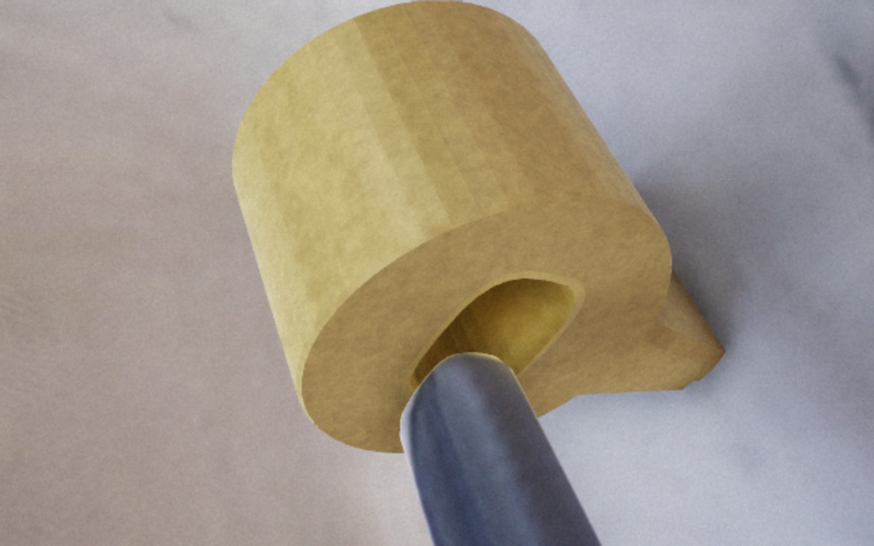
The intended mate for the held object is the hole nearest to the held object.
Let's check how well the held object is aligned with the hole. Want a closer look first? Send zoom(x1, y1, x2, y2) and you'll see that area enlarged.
zoom(160, 66, 640, 546)
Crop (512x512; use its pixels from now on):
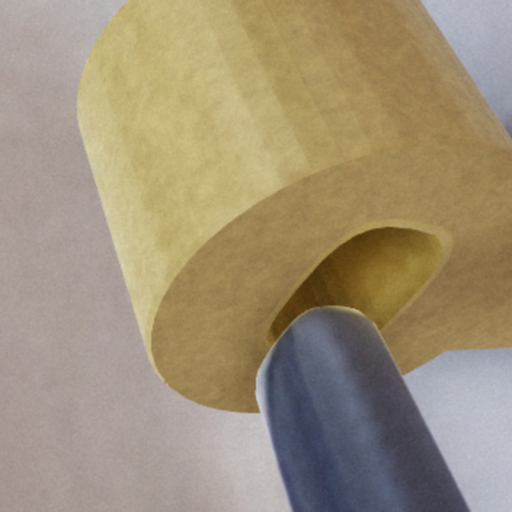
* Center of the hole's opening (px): (354, 295)
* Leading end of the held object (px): (303, 332)
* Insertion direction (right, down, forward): [-0.33, -0.74, 0.59]
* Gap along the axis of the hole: 1.5 mm
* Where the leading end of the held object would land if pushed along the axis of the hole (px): (297, 319)
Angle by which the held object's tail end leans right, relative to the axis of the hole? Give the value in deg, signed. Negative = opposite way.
0
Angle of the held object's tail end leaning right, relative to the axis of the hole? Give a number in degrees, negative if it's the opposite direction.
0
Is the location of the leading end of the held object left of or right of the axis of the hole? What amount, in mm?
5.4 mm left
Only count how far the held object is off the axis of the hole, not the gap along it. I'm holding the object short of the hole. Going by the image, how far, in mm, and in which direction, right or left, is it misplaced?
5.4 mm, left
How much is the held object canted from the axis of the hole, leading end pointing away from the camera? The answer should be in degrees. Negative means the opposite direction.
4
